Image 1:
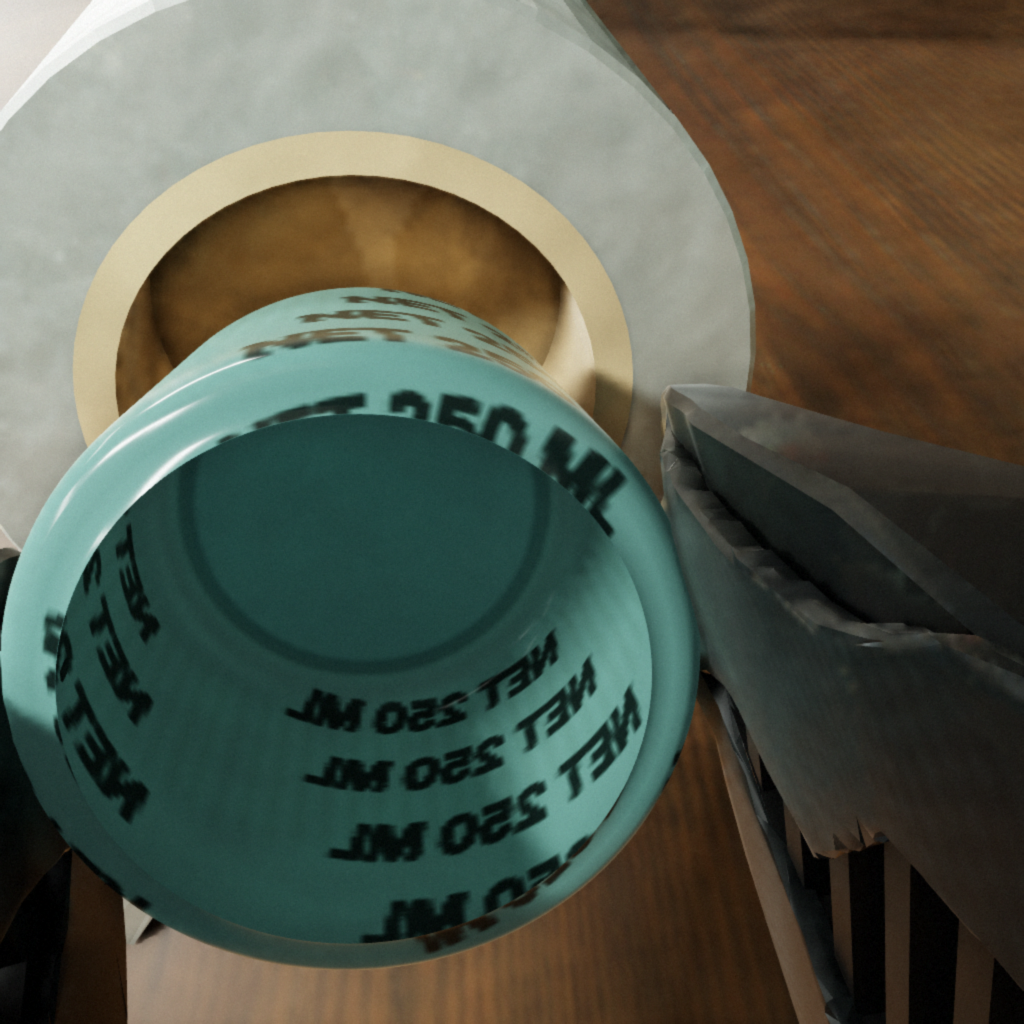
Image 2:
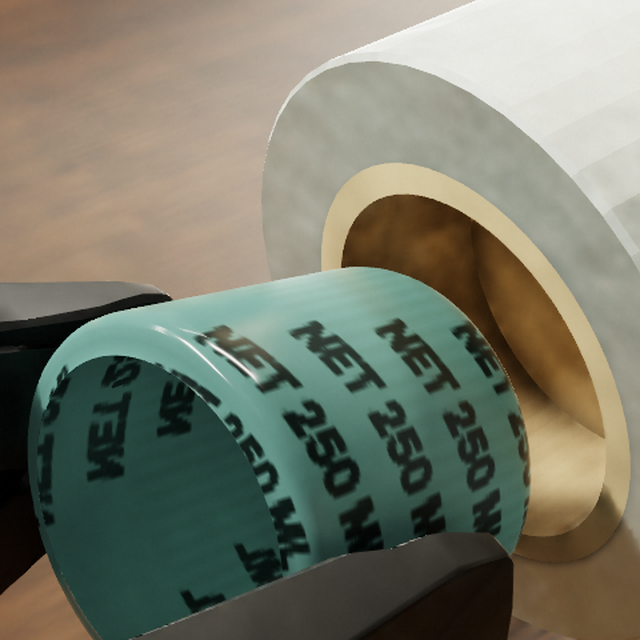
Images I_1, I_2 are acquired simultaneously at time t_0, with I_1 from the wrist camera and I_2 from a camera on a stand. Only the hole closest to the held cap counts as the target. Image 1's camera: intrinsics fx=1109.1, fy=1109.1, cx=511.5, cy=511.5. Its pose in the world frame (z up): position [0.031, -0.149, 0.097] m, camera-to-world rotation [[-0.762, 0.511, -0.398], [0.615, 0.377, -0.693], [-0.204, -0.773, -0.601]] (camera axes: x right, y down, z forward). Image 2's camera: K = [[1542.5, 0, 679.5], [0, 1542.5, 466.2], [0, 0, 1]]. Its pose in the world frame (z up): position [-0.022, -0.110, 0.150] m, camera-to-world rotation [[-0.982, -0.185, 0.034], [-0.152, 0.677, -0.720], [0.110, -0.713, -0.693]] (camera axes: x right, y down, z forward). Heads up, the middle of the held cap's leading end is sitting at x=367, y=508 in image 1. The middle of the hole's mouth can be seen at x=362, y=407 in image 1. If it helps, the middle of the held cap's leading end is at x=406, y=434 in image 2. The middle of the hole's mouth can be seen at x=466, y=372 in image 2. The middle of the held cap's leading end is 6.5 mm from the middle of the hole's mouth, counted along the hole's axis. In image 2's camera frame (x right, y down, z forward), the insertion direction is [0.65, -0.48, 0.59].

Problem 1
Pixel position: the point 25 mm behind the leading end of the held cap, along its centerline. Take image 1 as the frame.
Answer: x=364, y=668
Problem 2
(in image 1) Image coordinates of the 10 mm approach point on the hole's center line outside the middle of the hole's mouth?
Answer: x=364, y=485
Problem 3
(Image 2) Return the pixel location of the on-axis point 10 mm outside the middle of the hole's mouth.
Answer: x=382, y=423
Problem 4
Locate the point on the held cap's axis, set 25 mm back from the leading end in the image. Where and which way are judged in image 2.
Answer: x=188, y=518
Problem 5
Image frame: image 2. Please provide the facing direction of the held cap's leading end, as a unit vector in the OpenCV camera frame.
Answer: [0.54, -0.28, 0.80]
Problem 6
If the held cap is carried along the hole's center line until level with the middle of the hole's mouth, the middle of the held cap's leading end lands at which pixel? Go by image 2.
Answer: x=458, y=402
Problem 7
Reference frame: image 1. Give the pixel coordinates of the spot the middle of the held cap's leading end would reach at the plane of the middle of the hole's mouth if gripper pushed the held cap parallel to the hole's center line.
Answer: x=366, y=457
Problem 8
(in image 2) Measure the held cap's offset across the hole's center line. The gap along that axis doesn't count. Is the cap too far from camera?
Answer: Yes
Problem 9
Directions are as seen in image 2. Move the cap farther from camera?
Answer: No
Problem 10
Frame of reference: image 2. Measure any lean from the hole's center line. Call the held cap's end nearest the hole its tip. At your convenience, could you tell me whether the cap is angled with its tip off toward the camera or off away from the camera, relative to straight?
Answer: Away
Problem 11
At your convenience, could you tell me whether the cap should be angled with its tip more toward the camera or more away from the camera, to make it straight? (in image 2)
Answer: Toward
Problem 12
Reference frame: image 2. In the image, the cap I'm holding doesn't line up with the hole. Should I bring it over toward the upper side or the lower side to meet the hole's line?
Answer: upper
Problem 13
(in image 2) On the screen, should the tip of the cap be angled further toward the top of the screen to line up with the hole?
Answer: Yes
